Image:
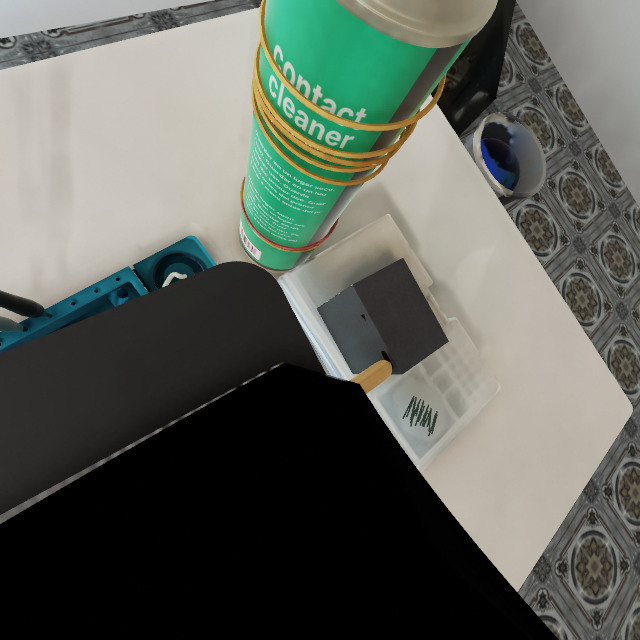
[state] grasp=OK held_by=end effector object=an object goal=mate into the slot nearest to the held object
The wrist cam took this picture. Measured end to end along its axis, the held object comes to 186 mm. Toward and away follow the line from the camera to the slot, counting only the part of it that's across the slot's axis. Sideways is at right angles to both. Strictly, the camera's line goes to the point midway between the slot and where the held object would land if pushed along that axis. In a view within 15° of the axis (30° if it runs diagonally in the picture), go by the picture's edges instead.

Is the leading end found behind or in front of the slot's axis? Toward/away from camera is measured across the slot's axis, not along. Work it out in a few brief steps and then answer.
Leading end at [389, 364], slot at [387, 359]
Gap along the axis ≈ 3.1 mm
Pushed straight in, it lands at [394, 361]
Its miss has a component of 4.4 px toward the viewer
Scale that way ≈ 0.83 px/mm
Offset = 4.4 / 0.83 = 5.3 mm
Final answer: In front

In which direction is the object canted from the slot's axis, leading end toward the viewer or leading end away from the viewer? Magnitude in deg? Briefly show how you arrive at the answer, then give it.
Leading end at [389, 364]
10 mm back along its center line: [377, 373]
If it were straight, that would be at [375, 374]
The difference has a component of 1.1 px toward the viewer
At about 0.77 px/mm, that's 1.1 / 0.77 = 1.4 mm
Its rear end leans asin(1.4 / 10) = 8° that way, so its leading end points away from the viewer
Final answer: Away, 8°
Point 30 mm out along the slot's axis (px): [344, 388]
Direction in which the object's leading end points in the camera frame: [0.78, -0.41, 0.47]
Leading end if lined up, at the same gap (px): [383, 362]
